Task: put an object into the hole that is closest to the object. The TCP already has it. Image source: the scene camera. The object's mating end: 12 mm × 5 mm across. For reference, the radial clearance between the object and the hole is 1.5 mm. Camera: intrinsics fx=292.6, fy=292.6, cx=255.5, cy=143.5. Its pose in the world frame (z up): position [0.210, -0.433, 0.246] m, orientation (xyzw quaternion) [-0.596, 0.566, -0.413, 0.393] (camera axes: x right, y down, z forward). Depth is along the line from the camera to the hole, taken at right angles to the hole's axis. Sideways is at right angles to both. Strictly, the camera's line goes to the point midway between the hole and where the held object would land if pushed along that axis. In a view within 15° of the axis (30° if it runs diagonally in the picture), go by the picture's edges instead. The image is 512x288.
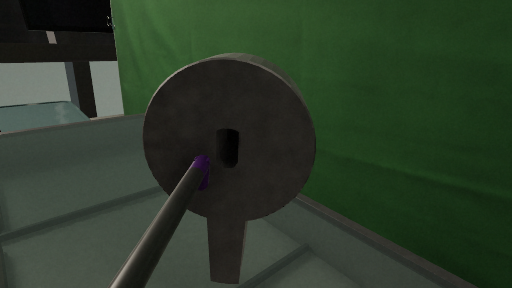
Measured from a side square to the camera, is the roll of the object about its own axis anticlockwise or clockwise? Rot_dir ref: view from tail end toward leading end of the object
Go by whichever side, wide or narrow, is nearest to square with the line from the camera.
Anticlockwise
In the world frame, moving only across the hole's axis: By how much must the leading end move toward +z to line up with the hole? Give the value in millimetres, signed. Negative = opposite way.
5.9
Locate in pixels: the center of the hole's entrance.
(227, 148)
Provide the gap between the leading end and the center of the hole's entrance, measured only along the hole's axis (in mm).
6.3 mm
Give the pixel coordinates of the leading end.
(203, 170)
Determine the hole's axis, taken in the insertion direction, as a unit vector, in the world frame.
[1.00, -0.06, 0.00]
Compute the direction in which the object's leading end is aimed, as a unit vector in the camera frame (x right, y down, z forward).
[0.08, -0.35, 0.93]
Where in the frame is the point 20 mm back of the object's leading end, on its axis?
(185, 201)
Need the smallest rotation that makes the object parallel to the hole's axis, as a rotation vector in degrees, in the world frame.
[0, 0, 0]
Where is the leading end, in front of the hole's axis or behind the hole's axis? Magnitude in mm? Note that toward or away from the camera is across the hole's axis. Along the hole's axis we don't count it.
Behind, 8.4 mm
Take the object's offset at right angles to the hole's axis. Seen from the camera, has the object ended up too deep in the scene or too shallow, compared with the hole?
Too deep
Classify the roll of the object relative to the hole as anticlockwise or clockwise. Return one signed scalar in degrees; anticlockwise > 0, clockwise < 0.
-3
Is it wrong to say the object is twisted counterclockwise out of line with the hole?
Yes
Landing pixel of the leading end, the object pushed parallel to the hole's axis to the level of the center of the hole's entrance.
(207, 162)
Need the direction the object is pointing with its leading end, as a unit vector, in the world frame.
[1.00, -0.06, 0.01]
